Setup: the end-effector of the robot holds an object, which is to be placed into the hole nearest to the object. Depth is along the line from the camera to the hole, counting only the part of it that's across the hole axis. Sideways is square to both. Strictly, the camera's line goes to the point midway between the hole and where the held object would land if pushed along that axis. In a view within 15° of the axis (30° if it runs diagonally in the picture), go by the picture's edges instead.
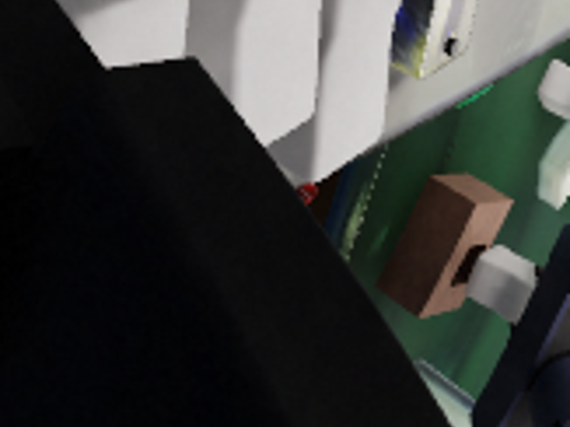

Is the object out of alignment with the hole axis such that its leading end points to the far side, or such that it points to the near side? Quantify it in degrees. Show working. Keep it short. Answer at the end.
If it were straight, the object would be seen about 72° from end-on
It's seen about 74° from end-on
Its tail end leans 74 - 72 = 2° to the far side, so its leading end points to the near side
So: 2° to the near side
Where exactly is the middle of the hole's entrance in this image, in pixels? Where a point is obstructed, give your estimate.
(468, 265)
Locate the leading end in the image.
(480, 268)
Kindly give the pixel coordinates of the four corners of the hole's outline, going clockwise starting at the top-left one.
(468, 246), (488, 243), (468, 282), (447, 287)
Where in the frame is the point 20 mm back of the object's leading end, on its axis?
(499, 279)
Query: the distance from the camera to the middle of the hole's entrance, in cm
94.3 cm
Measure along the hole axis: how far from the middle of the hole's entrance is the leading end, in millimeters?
Unclear from this far: roughly 0 to 31 mm. A closer look would settle it.
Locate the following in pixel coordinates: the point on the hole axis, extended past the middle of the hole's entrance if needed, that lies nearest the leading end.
(477, 271)
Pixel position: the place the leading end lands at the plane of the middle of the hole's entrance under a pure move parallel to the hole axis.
(471, 262)
